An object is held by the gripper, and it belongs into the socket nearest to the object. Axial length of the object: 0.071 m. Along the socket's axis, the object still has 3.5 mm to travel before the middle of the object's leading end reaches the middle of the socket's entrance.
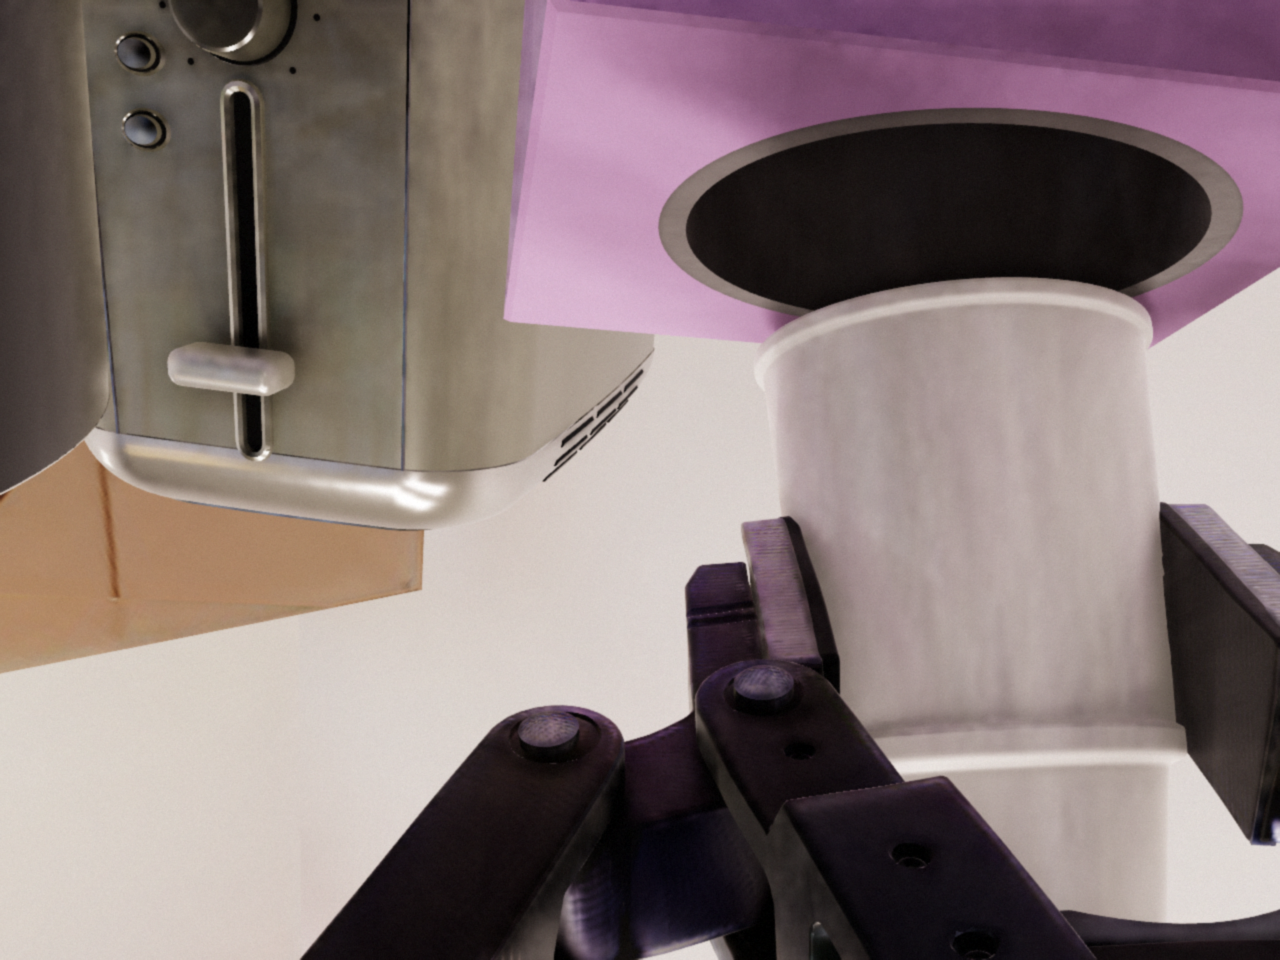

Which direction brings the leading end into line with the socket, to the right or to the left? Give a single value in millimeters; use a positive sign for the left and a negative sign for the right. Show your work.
Leading end at (947, 346), socket at (939, 237)
Gap along the axis ≈ 3.5 mm
Pushed straight in, it lands at (947, 319)
Its miss has a component of 7.1 px to the right
Scale that way ≈ 9.23 px/mm
Offset = 7.1 / 9.23 = 0.8 mm
Answer: 0.8

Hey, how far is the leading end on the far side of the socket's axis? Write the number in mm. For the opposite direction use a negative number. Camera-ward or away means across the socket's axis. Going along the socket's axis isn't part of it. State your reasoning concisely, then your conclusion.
Leading end at (947, 346), socket at (939, 237)
Gap along the axis ≈ 3.5 mm
Pushed straight in, it lands at (947, 319)
Its miss has a component of 81.2 px further from the camera
Scale that way ≈ 3.23 px/mm
Offset = 81.2 / 3.23 = 25.1 mm
Answer: 25.1

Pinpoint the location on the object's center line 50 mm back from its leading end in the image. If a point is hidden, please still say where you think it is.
(990, 776)

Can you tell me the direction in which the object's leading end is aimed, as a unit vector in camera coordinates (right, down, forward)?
[-0.04, -0.97, 0.24]

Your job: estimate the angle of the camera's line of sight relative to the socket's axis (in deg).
68°
